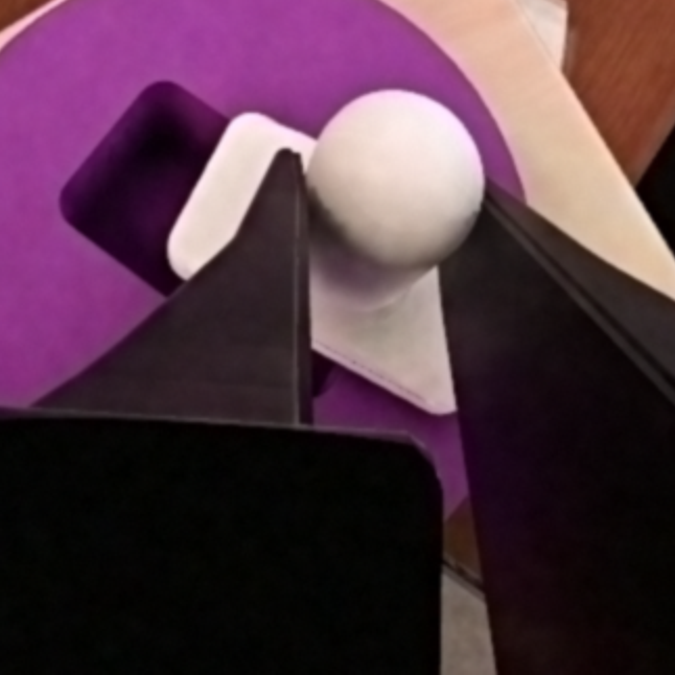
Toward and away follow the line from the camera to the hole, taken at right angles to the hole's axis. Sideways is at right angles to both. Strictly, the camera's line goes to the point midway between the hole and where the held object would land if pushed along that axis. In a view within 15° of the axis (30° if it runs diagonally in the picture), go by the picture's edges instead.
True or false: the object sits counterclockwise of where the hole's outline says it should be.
True.

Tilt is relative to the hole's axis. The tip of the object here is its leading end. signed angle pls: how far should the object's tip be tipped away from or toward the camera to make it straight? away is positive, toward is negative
-2.7°

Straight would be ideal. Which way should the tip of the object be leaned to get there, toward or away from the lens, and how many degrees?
Toward the lens, 2.7°

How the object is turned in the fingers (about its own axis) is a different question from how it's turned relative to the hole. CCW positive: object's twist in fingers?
-22.5°

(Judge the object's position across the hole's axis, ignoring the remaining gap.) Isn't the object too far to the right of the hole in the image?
Yes

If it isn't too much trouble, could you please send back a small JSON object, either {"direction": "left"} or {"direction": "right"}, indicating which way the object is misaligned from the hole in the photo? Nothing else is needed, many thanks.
{"direction": "right"}
